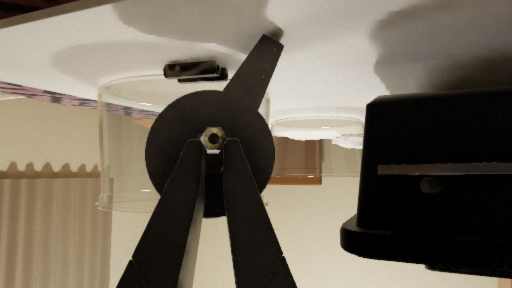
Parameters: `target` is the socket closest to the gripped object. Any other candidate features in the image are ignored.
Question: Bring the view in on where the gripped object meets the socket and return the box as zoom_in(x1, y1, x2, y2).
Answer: zoom_in(170, 80, 270, 180)
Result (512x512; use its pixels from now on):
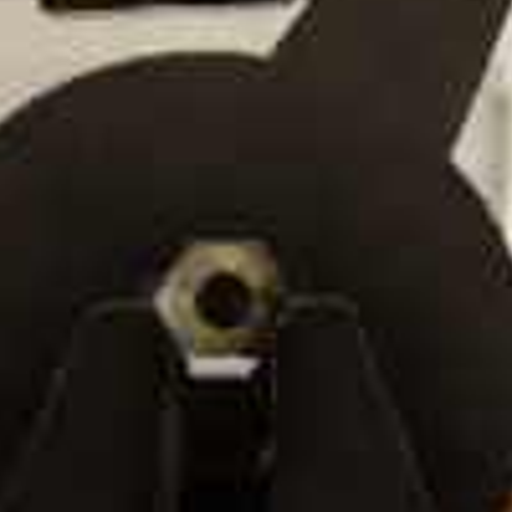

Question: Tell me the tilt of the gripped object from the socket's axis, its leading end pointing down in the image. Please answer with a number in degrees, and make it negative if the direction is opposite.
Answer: -1
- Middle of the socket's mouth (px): [211, 376]

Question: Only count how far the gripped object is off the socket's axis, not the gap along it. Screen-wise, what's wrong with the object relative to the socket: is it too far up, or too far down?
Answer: It's too far up on the screen.

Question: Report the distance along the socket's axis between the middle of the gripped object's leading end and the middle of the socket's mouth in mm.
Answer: Unclear when looking along the axis: probably 0 to 9 mm. A side view would help.
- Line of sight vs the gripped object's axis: 3°
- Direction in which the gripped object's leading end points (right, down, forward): [-0.12, 0.06, 0.99]
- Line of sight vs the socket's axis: 3°

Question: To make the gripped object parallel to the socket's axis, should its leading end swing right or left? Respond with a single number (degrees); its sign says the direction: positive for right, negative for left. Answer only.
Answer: 0
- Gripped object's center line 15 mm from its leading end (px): [222, 311]
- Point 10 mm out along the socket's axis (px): [212, 367]
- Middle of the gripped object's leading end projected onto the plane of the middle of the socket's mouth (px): [218, 333]
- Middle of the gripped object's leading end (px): [219, 328]
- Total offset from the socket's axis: 2.6 mm
